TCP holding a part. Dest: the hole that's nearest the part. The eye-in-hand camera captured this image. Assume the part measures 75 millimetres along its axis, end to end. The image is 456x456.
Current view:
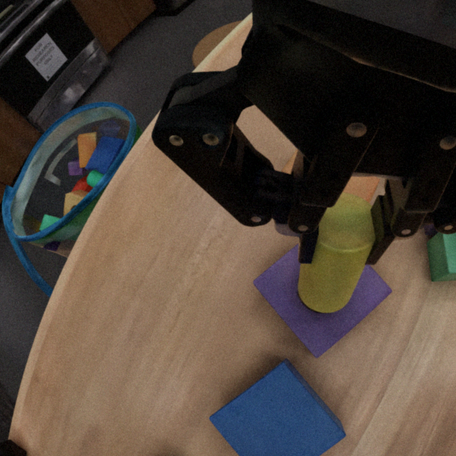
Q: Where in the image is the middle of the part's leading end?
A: (325, 288)

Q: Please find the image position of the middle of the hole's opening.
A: (322, 286)

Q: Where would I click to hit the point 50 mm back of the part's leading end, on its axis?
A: (336, 247)

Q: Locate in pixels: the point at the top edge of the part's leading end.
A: (323, 264)

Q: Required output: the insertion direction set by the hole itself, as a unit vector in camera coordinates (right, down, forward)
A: [0.10, 0.23, 0.97]

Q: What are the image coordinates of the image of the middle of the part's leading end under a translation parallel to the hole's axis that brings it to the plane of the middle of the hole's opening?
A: (324, 290)

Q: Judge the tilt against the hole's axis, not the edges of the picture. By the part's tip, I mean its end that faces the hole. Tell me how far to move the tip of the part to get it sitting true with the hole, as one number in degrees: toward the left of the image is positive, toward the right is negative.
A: -5°

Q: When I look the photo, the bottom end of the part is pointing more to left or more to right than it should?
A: left

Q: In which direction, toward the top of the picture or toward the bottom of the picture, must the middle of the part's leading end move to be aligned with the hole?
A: Up

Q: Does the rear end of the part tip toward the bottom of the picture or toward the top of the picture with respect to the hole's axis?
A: Up

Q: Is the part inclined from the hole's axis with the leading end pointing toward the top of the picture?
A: No

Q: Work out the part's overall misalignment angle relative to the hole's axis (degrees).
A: 19°
